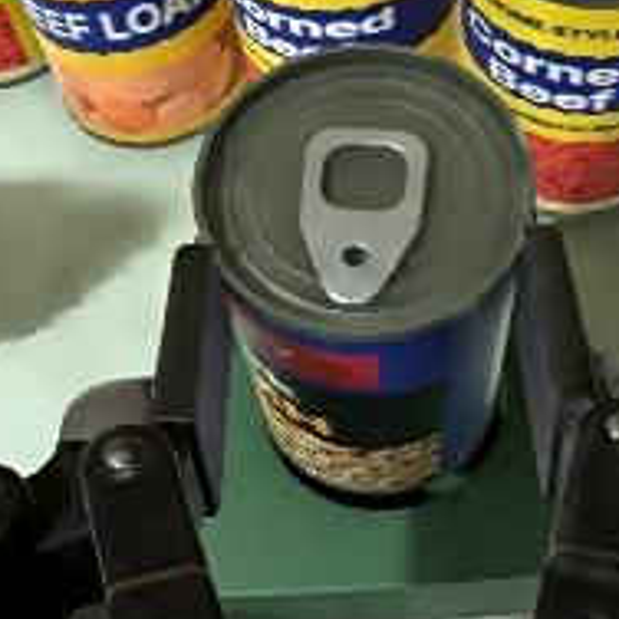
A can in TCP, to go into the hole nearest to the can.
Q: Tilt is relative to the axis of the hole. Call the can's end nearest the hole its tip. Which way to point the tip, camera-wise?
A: Toward the camera.

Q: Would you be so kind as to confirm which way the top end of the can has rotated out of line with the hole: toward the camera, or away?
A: Toward

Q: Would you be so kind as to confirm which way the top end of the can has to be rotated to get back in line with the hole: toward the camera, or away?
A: Away

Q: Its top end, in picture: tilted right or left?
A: right
